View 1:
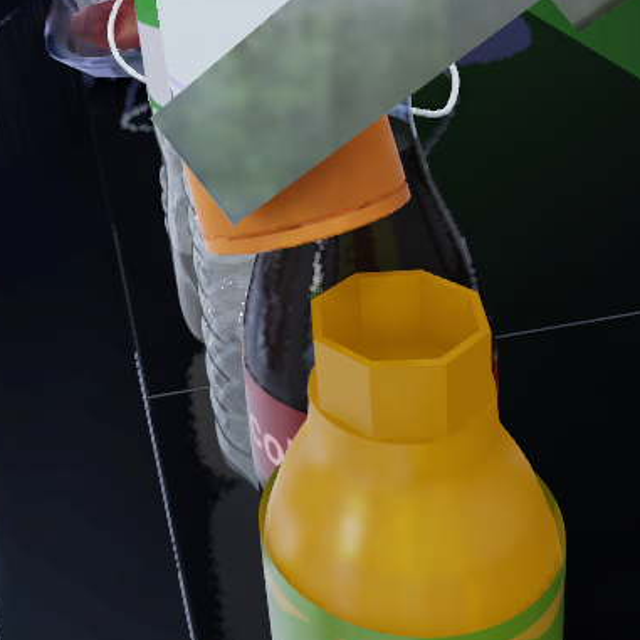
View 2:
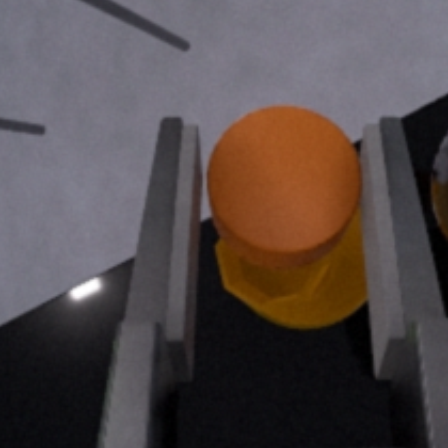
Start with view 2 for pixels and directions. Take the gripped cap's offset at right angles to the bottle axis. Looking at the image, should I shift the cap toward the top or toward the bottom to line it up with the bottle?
Shift it toward the bottom of the image.
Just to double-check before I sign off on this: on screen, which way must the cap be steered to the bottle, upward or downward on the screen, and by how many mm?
Downward, 14.0 mm
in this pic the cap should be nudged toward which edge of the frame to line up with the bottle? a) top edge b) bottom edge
b
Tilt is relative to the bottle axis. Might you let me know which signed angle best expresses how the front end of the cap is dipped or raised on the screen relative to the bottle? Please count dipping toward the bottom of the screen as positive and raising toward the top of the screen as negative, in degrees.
+15.2°
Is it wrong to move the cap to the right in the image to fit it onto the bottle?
Yes
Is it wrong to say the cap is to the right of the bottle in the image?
No
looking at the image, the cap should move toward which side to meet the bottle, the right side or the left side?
the left side
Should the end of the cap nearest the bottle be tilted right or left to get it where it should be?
right
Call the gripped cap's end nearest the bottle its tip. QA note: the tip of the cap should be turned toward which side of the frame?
Right
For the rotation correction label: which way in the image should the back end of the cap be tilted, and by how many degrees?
Left, 15.4°
